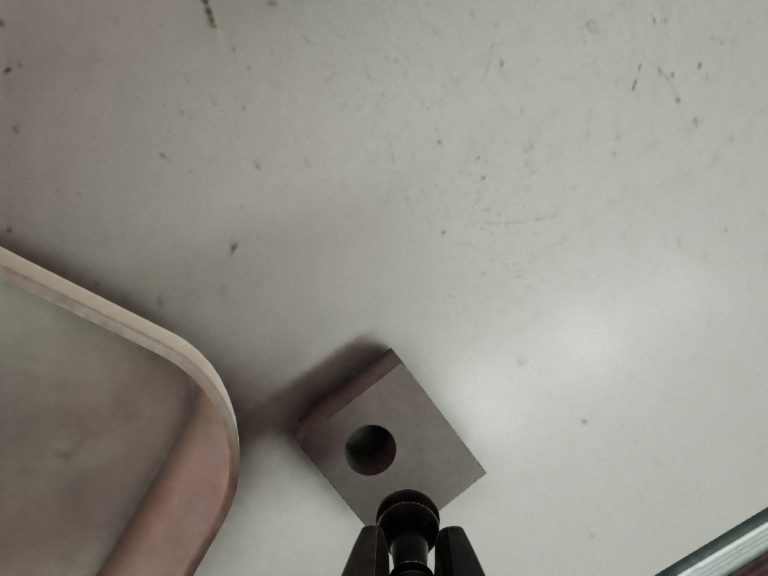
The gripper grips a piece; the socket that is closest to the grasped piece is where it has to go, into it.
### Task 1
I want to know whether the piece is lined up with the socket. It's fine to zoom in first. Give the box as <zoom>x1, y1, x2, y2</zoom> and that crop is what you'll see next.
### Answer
<zoom>260, 336, 500, 576</zoom>
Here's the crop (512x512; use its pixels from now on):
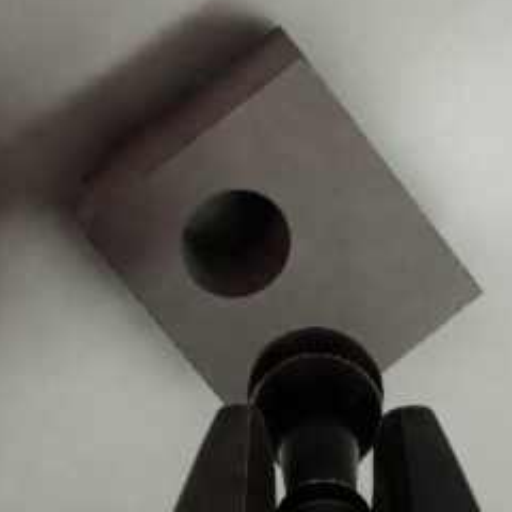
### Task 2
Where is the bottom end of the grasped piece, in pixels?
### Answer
[314, 381]
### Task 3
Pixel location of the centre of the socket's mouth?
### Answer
[236, 243]
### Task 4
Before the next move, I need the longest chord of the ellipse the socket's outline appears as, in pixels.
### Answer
113 px
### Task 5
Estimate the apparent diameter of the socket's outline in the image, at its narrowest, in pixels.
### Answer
106 px
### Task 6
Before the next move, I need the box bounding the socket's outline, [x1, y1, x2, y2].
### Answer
[180, 189, 290, 298]
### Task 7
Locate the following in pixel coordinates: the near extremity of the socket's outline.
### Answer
[218, 193]
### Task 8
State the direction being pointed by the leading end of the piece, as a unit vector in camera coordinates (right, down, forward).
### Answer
[0.00, -0.26, 0.97]
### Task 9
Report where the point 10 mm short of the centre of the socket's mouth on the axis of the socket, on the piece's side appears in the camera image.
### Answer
[246, 277]
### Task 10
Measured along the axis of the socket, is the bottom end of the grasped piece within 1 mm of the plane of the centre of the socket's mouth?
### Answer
no
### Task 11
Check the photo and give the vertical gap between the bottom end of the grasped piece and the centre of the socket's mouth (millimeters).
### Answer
30.1 mm
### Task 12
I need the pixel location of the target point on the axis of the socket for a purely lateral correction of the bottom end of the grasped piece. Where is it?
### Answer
[272, 365]
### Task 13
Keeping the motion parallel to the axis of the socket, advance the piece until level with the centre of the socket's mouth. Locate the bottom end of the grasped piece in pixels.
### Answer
[268, 257]
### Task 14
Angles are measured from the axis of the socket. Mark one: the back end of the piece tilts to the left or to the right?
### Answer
left
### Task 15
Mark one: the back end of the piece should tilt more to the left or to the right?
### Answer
right
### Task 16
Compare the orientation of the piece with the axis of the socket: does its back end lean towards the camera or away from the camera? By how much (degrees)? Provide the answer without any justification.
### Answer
away, 7.8 degrees
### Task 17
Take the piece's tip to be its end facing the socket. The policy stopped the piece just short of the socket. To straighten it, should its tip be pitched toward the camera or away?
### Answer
Its tip should be pitched away from the camera.
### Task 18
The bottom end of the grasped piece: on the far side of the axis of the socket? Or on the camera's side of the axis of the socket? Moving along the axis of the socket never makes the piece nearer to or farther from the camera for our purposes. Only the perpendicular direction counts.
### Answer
far side
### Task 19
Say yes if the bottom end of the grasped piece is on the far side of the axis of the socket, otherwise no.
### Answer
yes
